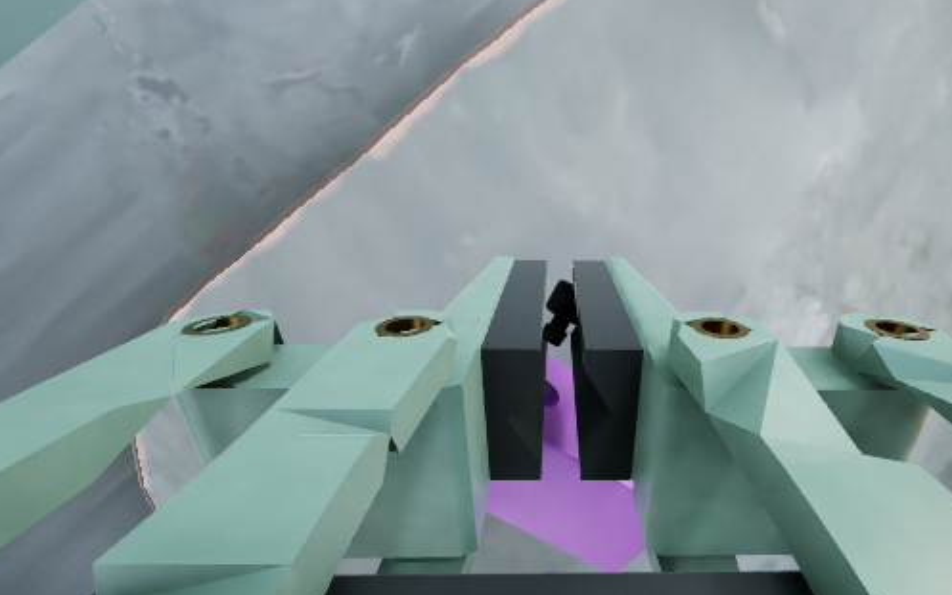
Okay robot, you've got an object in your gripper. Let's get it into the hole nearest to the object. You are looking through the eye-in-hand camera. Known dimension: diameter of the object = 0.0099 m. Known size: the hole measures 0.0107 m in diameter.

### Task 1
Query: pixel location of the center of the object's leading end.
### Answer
[549, 342]

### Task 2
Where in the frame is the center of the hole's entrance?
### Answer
[540, 390]

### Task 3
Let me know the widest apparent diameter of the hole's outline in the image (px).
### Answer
43 px

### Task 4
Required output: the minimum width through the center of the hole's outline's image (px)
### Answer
25 px

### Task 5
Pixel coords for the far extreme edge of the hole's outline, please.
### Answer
[547, 380]

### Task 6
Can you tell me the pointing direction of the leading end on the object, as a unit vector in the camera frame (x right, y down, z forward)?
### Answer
[-0.48, 0.87, 0.08]

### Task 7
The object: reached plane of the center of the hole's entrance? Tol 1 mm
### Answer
no

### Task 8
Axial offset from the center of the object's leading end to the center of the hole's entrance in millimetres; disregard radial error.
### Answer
13 mm

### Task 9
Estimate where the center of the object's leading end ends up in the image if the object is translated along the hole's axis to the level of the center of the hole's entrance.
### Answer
[524, 379]

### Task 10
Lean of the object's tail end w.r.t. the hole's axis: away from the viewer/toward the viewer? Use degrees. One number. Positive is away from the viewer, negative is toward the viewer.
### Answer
23

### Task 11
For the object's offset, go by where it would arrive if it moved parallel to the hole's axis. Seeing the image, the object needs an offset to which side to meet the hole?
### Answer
The right

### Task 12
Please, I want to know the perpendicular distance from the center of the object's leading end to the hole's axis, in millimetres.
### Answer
5 mm
